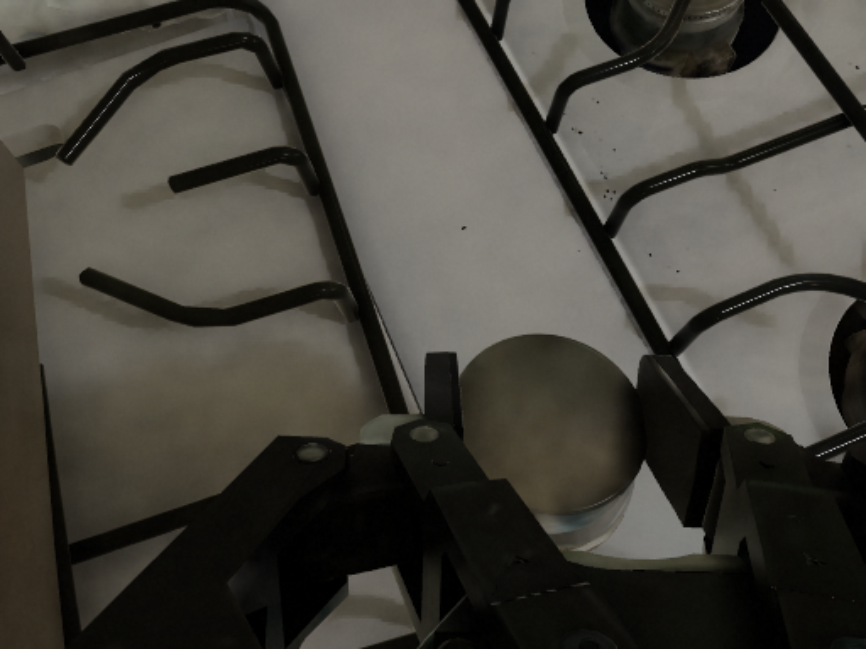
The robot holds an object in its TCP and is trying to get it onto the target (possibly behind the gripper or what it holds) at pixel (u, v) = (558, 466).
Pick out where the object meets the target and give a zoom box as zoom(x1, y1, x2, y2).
zoom(360, 310, 670, 620)
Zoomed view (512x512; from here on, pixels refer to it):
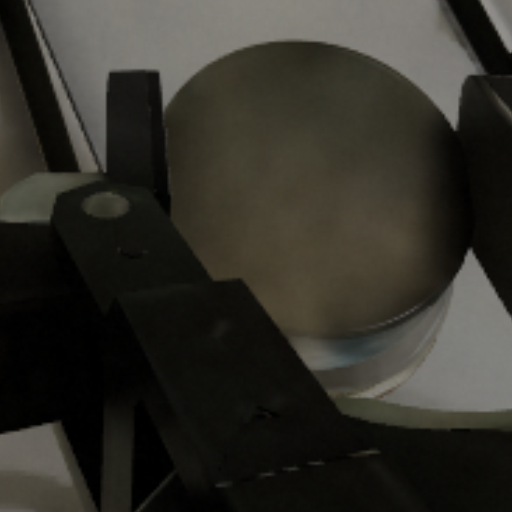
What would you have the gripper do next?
Swing the object's back end 4 deg left and 12 deg toward the bottom of the picture, pivoting on its leading end. Move the object 6.1 mm right and 4.0 mm toward the bottom of the picture. Then guide it straight on.
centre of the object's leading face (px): (295, 217)
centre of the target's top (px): (328, 258)
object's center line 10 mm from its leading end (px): (307, 188)
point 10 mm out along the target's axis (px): (338, 246)
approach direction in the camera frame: [0.02, 0.36, 0.93]
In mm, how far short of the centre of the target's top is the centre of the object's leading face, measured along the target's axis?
Unclear when looking along the axis: probably 0 to 15 mm. A look from the side would settle it.
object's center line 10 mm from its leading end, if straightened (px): (303, 202)
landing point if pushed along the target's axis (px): (286, 233)
